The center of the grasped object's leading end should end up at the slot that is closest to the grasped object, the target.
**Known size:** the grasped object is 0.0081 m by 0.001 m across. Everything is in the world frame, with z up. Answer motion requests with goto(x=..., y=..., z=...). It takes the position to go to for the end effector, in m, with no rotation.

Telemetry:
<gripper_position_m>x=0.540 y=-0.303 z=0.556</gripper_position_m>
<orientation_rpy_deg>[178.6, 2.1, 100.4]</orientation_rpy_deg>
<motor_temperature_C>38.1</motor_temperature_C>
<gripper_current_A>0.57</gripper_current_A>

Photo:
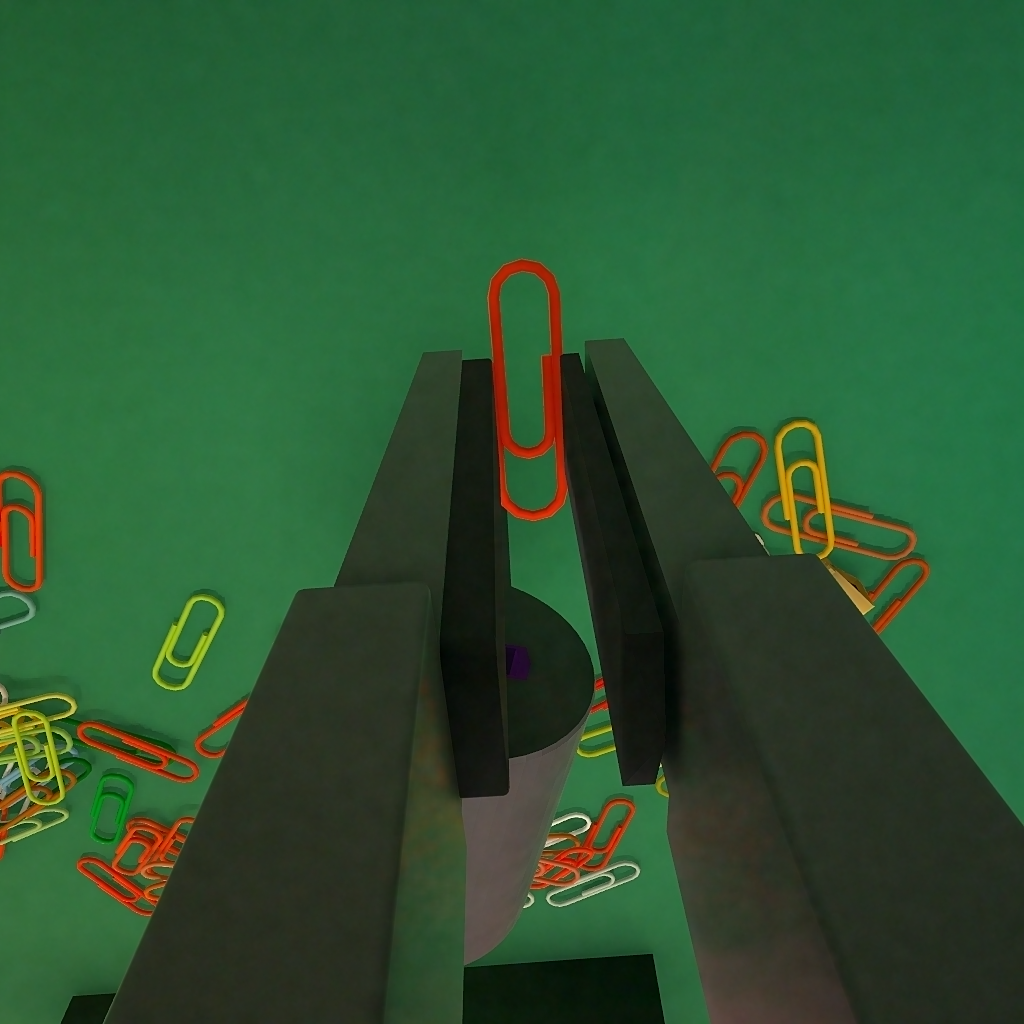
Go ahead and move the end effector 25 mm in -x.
goto(x=0.515, y=-0.303, z=0.556)
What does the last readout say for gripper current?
0.57 A
